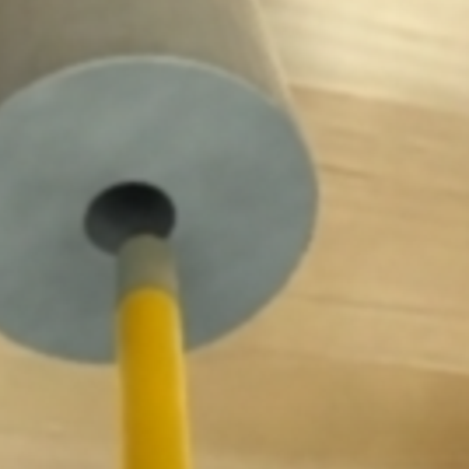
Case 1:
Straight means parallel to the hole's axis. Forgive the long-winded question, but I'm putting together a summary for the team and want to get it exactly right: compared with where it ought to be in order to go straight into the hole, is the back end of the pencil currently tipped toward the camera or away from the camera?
Toward
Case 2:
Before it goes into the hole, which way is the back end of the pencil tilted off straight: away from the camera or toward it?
The back end is tilted 12° toward the camera.
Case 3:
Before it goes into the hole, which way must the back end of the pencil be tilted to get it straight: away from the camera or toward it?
The back end must be tilted 12° away from the camera.
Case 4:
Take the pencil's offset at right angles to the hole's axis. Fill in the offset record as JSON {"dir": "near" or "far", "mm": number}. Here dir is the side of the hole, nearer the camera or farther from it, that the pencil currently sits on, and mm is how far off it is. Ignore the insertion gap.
{"dir": "near", "mm": 3.7}
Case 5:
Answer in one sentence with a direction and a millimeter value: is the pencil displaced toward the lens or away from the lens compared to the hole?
It is displaced 3.7 mm toward the lens.
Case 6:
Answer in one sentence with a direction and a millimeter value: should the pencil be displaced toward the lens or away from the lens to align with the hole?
It should be displaced 3.7 mm away from the lens.
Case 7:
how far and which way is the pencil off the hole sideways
1.1 mm right
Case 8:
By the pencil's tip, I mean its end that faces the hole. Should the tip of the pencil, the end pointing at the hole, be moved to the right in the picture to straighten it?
No
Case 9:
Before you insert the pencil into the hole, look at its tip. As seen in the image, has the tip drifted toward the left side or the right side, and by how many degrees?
The right side, 4 degrees
